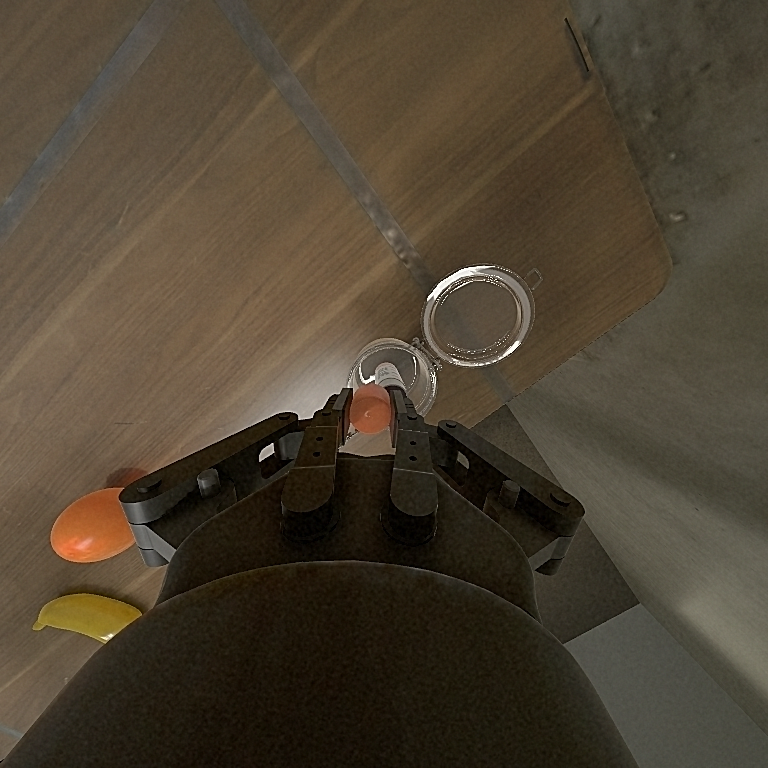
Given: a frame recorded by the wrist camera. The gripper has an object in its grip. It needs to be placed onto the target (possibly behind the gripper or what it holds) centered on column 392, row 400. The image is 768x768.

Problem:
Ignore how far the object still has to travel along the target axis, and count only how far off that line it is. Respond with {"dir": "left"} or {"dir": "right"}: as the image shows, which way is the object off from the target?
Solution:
{"dir": "left"}

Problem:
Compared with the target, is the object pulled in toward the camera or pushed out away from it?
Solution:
Pulled in

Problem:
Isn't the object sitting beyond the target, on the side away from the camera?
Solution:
No

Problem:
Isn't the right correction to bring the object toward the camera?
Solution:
No

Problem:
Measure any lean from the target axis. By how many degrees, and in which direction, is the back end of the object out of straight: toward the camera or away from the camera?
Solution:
4°, away from the camera
